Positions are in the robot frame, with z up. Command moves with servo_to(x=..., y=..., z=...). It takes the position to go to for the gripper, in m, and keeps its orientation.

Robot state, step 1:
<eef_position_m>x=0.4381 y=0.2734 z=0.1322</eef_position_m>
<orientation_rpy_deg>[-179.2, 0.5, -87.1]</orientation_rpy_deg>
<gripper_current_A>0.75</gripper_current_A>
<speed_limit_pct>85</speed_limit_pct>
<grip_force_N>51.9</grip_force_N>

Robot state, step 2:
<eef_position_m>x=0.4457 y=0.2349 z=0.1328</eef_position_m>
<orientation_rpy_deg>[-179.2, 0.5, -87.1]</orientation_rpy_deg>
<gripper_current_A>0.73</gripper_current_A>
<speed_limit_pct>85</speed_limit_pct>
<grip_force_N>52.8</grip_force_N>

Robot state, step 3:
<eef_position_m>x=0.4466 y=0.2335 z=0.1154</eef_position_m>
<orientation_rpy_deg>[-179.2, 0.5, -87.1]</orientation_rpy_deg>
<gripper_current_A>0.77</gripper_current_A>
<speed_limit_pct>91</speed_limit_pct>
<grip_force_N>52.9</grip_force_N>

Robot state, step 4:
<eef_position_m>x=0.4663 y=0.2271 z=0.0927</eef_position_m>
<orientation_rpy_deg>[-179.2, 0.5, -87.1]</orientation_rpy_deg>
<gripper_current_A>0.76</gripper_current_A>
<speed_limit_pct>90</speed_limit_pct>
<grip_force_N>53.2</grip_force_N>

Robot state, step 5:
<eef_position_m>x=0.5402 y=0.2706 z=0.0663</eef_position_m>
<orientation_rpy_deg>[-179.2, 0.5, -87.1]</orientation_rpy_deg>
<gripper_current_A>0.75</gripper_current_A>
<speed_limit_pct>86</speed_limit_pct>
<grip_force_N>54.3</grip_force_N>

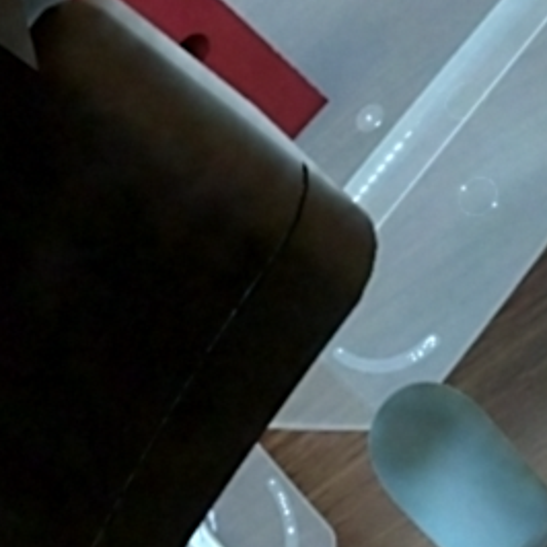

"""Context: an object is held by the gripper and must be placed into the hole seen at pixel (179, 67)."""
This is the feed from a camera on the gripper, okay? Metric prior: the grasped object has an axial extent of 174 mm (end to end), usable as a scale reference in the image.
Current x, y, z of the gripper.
x=0.5402 y=0.2706 z=0.0663
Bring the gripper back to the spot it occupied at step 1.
servo_to(x=0.4381, y=0.2734, z=0.1322)
